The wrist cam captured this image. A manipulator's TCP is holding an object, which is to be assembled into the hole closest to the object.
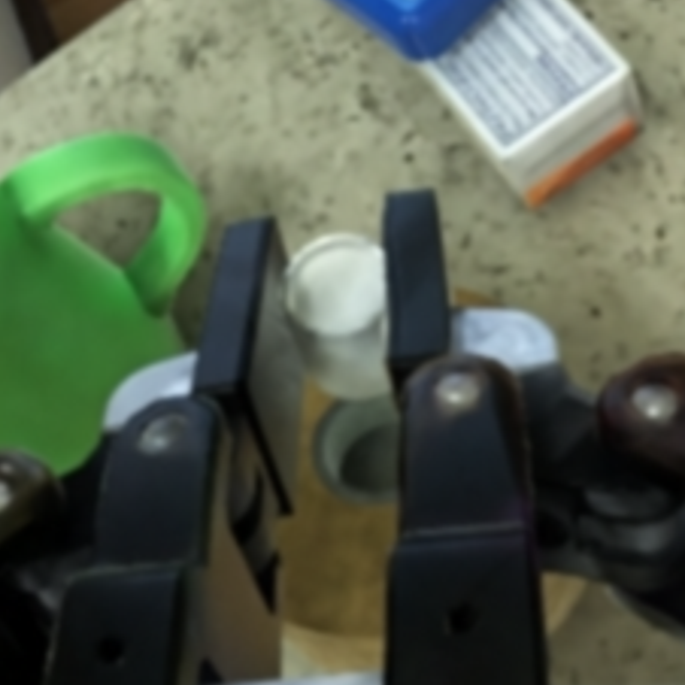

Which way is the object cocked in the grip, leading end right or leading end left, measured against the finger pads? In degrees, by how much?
0°
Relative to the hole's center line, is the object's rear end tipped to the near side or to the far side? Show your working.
If it were straight, the object would be seen about 36° from end-on
It's seen about 26° from end-on
Its rear end leans 36 - 26 = 10° to the near side, so its leading end points to the far side
Answer: Near side
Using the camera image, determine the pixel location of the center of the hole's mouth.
(379,441)
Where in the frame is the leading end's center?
(361,343)
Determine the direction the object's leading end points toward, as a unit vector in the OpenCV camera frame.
[0.18, 0.43, 0.89]
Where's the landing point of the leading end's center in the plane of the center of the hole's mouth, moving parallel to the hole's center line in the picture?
(397,438)
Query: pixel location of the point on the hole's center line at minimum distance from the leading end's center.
(341,348)
